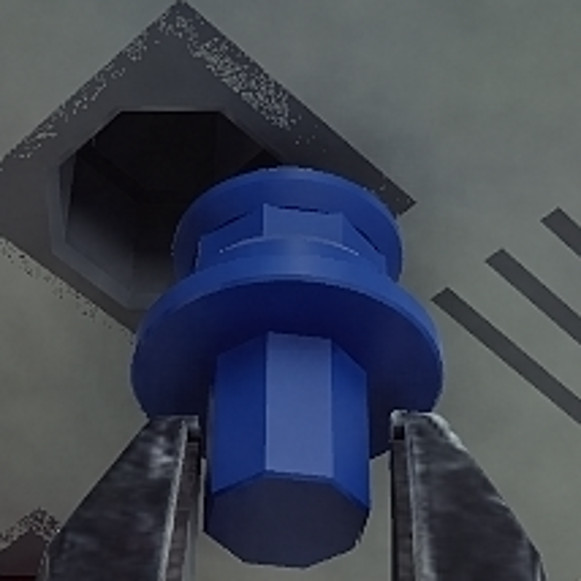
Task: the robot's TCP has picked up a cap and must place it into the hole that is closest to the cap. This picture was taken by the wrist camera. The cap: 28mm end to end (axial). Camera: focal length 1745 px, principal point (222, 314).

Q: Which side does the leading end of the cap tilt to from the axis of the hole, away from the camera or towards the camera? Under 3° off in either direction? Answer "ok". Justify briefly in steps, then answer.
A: Leading end at (287, 233)
20 mm back along its center line: (286, 432)
If it were straight, that would be at (292, 404)
The difference has a component of 29.6 px away from the camera
At about 10.25 px/mm, that's 29.6 / 10.25 = 2.9 mm
Its rear end leans asin(2.9 / 20) = 8° that way, so its leading end points towards the camera
Answer: Towards
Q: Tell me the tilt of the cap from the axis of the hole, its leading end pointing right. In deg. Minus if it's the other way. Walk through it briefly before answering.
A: Leading end at (287, 233)
20 mm back along its center line: (286, 432)
If it were straight, that would be at (292, 404)
The difference has a component of 4.5 px left
At about 14.04 px/mm, that's 4.5 / 14.04 = 0.3 mm
Its rear end leans asin(0.3 / 20) = 1° that way, so its leading end points right
Answer: 1
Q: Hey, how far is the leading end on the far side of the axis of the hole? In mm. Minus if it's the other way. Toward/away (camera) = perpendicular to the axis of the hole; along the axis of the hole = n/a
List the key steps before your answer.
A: Leading end at (287, 233), hole at (172, 209)
Gap along the axis ≈ 6.1 mm
Pushed straight in, it lands at (286, 188)
Its miss has a component of 22.3 px towards the camera
Scale that way ≈ 9.81 px/mm
Offset = 22.3 / 9.81 = 2.3 mm
Answer: -2.3
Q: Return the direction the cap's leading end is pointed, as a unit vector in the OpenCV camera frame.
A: [0.03, -0.74, 0.67]
